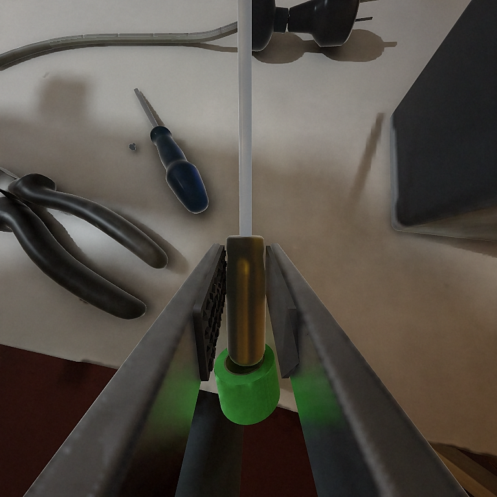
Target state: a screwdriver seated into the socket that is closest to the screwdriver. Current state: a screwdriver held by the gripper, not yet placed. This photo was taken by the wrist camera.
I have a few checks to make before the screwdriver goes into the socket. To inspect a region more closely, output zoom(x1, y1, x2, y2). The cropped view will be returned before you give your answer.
zoom(140, 240, 340, 440)
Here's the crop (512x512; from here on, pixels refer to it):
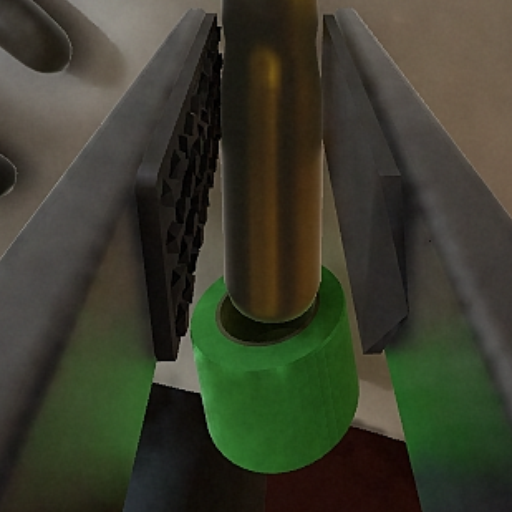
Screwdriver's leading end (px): [272, 295]
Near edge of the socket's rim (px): [273, 341]
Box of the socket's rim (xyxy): [219, 272, 315, 342]
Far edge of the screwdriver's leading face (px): [268, 267]
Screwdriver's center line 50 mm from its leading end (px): [270, 66]
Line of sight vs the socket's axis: 54 degrees
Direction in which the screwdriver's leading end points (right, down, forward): [0.01, 0.99, 0.16]
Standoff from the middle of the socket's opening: 3.2 mm
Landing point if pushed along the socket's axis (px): [275, 309]
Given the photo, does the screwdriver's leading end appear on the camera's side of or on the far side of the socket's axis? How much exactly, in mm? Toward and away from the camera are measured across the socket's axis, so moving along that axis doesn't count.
Camera's side, 2.2 mm
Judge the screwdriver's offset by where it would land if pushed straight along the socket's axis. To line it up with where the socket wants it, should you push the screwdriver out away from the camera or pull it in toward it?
Push out
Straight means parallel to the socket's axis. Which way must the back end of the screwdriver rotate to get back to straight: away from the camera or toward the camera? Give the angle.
Away from the camera, 5°
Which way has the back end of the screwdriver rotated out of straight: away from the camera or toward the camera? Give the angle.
Toward the camera, 5°
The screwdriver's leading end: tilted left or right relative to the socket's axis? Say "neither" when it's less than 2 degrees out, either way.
Left
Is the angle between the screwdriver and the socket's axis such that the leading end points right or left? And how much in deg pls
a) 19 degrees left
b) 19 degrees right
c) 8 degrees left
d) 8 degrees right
c
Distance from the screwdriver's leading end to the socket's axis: 2.6 mm
